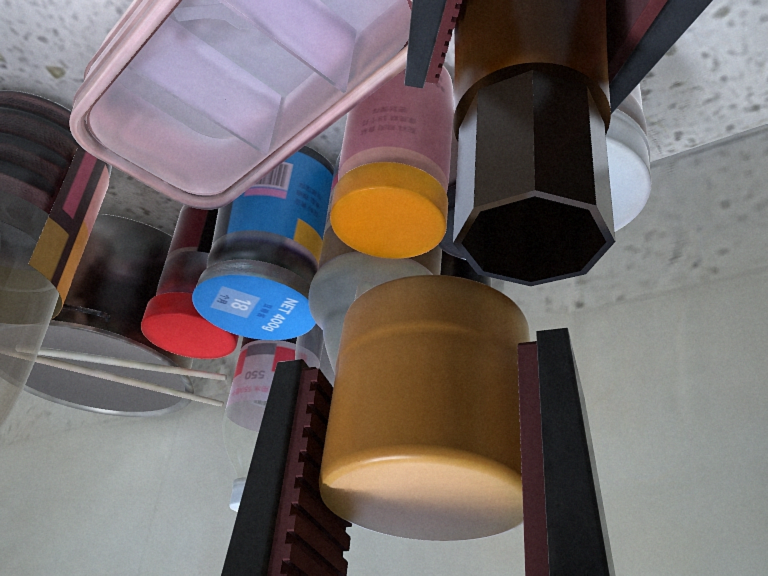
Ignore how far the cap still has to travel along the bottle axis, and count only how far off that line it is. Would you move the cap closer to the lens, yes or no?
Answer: Yes

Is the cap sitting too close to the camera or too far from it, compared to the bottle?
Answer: Too far

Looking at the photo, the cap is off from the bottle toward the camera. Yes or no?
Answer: No

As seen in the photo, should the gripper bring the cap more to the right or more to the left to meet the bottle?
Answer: It should bring it more to the right.

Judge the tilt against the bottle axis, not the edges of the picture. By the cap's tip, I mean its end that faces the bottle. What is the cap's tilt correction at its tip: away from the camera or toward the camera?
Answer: The tip needs 5° toward the camera.

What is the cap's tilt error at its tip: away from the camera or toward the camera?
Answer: The tip is off by 5° away from the camera.
